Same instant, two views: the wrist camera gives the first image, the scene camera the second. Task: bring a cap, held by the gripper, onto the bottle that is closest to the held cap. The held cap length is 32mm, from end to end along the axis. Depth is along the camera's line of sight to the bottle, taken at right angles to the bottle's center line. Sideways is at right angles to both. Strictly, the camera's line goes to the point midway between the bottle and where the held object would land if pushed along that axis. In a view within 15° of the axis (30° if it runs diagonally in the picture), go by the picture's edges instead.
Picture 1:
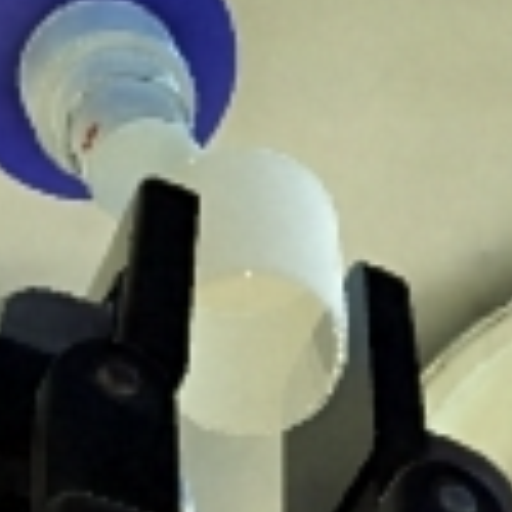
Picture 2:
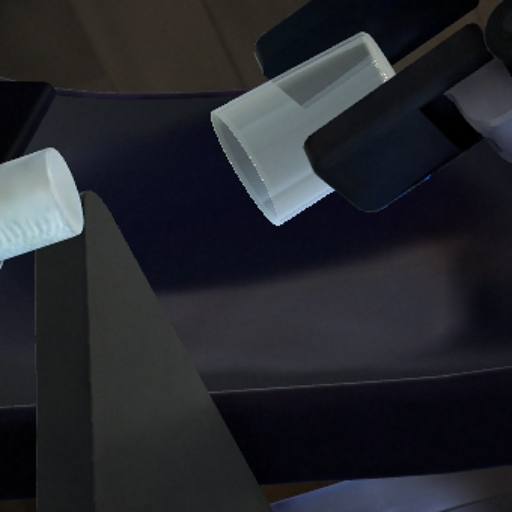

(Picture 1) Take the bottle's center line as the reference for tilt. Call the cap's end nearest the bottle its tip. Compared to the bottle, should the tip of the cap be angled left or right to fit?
Left.
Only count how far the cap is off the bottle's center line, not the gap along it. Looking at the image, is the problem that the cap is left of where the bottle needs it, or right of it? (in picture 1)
It's right of it.
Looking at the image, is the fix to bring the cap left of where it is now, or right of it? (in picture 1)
The fix is to bring it left.
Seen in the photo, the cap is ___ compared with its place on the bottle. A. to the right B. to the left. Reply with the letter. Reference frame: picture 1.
A
